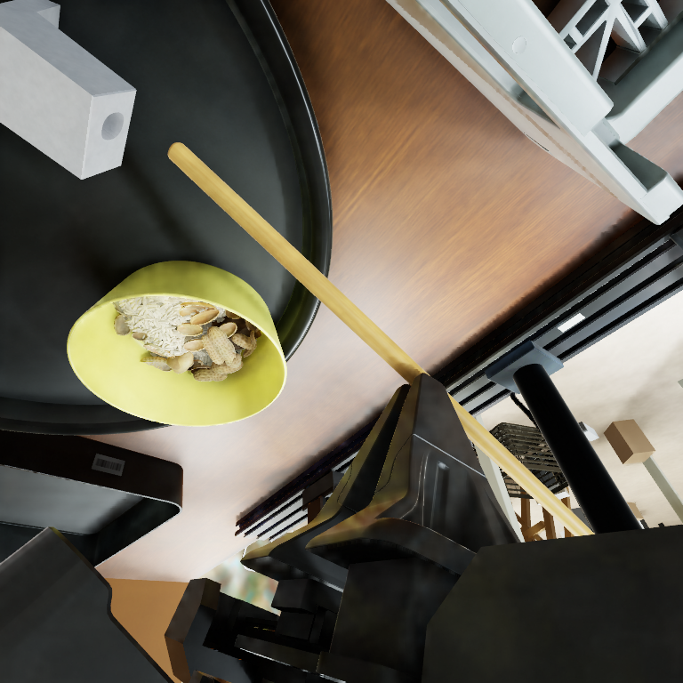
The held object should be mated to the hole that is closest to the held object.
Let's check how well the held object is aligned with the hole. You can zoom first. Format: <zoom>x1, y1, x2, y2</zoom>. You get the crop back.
<zoom>60, 30, 280, 250</zoom>
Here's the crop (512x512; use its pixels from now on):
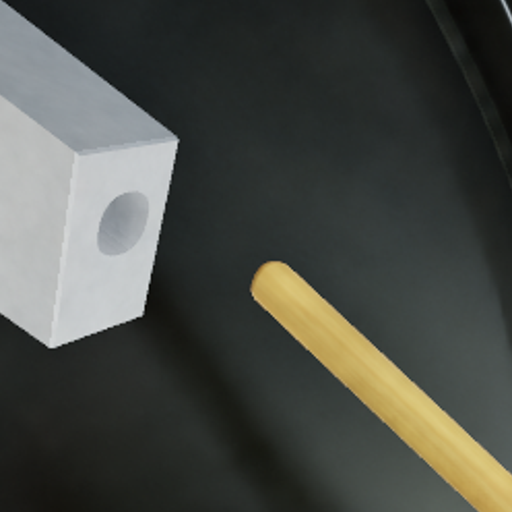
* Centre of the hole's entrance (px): [123, 224]
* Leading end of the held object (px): [265, 276]
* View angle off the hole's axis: 61°
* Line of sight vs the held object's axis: 60°
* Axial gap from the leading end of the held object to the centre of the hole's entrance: 21.8 mm
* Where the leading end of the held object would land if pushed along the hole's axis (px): [137, 179]

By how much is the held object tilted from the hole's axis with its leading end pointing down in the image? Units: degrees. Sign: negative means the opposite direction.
-6

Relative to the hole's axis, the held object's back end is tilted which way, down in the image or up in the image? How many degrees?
6° down

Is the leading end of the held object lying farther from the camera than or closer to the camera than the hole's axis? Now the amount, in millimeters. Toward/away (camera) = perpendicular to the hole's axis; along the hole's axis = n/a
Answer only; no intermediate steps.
2.9 mm closer

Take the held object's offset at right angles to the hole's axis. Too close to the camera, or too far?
Too close.

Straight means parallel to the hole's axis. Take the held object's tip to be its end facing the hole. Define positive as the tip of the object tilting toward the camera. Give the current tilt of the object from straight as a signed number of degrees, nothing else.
-8

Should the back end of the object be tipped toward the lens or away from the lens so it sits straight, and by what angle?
Away from the lens, 8°

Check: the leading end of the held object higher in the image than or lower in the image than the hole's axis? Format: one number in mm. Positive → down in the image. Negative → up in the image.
-6.6
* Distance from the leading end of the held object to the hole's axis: 7.2 mm
